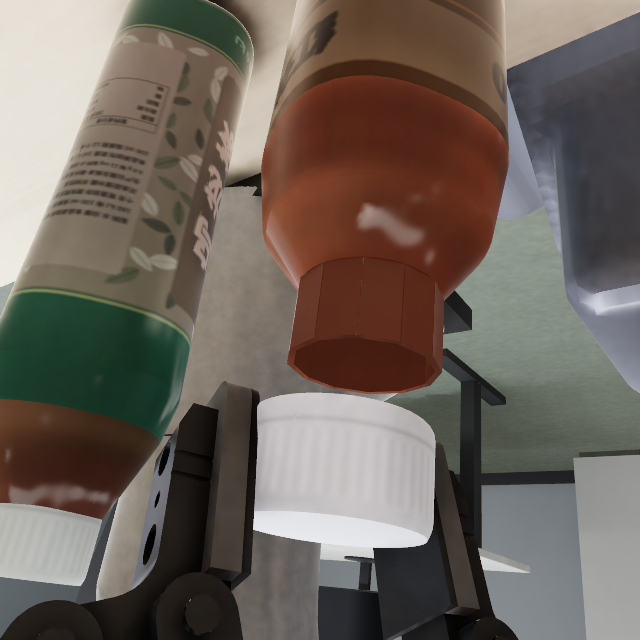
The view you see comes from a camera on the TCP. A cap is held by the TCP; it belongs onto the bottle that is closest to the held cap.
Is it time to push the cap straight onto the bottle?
Not yet. Shift the cap 3.6 mm right. Then push it straight on.
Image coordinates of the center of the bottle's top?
(362, 367)
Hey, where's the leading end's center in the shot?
(339, 425)
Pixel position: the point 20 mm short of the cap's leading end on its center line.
(329, 526)
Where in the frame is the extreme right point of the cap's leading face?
(434, 435)
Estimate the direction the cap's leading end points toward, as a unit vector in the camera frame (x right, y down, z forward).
[0.11, -0.88, 0.46]
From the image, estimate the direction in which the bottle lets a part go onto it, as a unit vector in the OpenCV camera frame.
[0.11, -0.89, 0.44]
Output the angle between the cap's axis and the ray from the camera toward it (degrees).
72.4°
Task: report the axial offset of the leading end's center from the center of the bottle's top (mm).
13.0 mm
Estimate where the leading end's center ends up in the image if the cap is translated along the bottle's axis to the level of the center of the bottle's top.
(345, 366)
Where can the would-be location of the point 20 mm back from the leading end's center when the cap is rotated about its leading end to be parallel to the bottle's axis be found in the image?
(329, 527)
